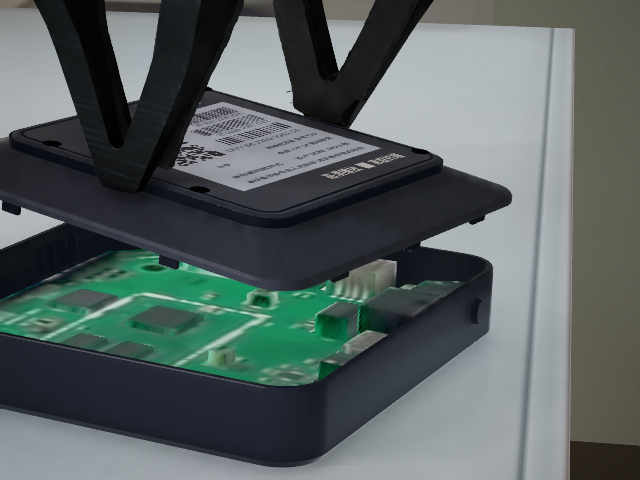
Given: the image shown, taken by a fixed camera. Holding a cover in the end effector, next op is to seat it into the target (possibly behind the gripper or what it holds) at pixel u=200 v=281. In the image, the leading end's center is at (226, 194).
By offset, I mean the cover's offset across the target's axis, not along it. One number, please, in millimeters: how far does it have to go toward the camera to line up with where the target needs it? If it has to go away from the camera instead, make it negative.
+21.2 mm

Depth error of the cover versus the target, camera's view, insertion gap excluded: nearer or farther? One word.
farther

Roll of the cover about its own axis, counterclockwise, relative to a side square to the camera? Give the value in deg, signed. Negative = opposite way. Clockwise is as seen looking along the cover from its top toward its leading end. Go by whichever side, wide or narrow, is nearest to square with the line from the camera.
-34

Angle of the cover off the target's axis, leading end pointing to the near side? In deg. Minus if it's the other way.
-3

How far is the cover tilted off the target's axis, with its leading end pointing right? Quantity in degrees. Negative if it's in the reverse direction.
-5

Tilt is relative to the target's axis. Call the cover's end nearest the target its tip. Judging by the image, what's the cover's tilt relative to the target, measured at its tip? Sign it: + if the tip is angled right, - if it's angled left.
-5°

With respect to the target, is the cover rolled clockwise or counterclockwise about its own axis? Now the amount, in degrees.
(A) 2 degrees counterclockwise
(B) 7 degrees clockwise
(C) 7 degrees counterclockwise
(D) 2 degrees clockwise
B
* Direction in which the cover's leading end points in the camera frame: [-0.12, 0.94, 0.32]
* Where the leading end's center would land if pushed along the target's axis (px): (225, 256)
